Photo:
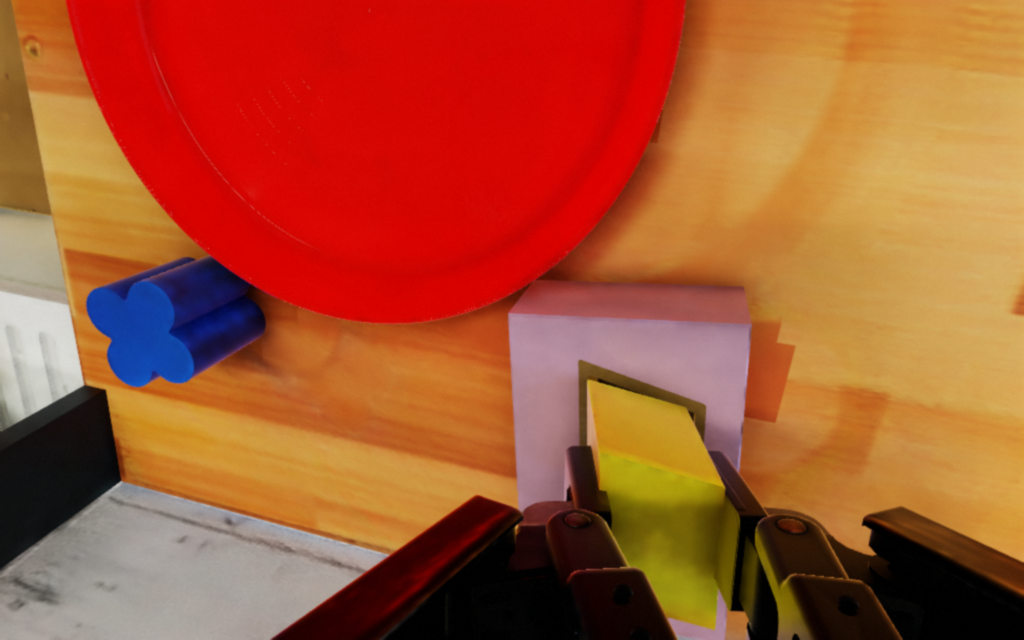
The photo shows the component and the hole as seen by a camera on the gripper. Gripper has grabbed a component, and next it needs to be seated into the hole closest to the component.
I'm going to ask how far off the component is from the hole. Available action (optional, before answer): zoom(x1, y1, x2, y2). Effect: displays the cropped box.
zoom(430, 300, 720, 590)
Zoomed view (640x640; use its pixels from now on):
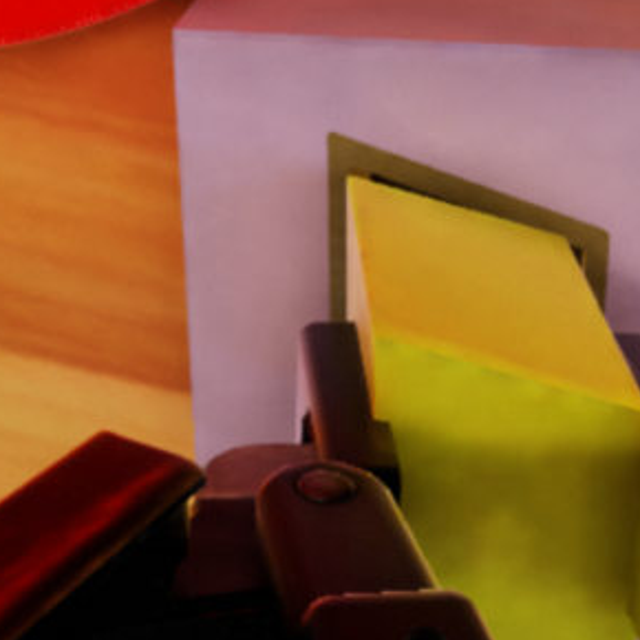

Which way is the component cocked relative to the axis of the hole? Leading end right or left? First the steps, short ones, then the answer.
Leading end at [453, 342]
30 mm back along its center line: [492, 485]
If it were straight, that would be at [429, 491]
The difference has a component of 61.8 px right
At about 9.59 px/mm, that's 61.8 / 9.59 = 6.4 mm
Its tail end leans asin(6.4 / 30) = 12° that way, so its leading end points left
So: Left

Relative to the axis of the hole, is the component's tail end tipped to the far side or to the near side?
Near side

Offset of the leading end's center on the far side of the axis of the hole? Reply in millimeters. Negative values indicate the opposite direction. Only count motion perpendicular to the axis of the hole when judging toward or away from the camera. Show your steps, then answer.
Leading end at [453, 342], hole at [462, 346]
Gap along the axis ≈ 4.0 mm
Pushed straight in, it lands at [456, 326]
Its miss has a component of 18.4 px to the near side
Scale that way ≈ 6.61 px/mm
Offset = 18.4 / 6.61 = 2.8 mm
So: -2.8

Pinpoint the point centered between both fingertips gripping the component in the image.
[468, 400]

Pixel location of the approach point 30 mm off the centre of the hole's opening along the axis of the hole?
[440, 491]

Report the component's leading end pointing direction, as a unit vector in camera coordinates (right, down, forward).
[0.04, -0.31, 0.95]

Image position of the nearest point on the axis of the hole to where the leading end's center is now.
[460, 363]

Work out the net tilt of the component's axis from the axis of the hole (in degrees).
13°
